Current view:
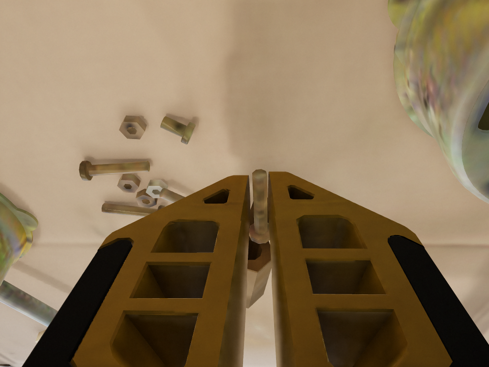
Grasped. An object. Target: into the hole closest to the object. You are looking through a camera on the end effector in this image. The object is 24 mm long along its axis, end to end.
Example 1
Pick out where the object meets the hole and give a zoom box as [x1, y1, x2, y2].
[160, 100, 360, 300]
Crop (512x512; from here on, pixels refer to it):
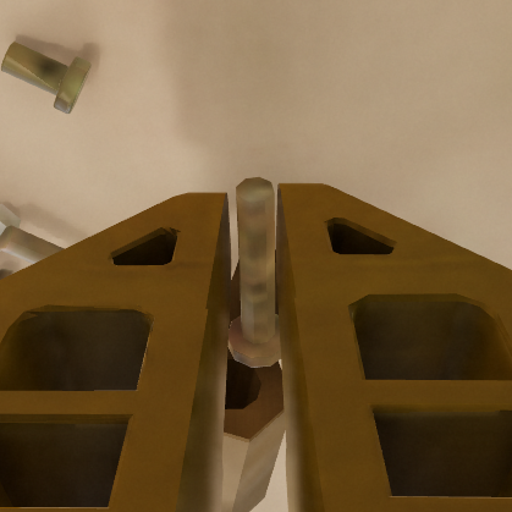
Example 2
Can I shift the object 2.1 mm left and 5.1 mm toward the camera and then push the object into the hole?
No. That move goes the wrong way. Swing the object's rear end 9 deg right and 5 deg toward the camera, pivoting on its leading end. Shift the object 2.1 mm left and 5.1 mm away from the camera. Then slide it straight in.
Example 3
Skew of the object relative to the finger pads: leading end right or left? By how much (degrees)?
0 deg
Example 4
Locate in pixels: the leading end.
[258, 344]
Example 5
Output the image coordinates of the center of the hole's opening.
[231, 383]
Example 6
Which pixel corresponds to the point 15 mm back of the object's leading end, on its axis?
[256, 249]
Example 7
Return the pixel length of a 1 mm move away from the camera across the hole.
6.7
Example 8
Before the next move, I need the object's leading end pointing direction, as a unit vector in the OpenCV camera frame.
[0.04, 0.74, 0.67]
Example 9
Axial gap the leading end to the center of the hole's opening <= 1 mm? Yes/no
no
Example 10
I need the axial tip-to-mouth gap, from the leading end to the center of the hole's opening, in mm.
17.4 mm
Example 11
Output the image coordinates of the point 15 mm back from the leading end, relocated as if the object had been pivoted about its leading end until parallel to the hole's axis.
[277, 261]
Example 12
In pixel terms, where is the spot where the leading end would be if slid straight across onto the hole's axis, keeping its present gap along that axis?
[248, 304]
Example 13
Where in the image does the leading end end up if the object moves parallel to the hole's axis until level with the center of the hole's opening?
[240, 421]
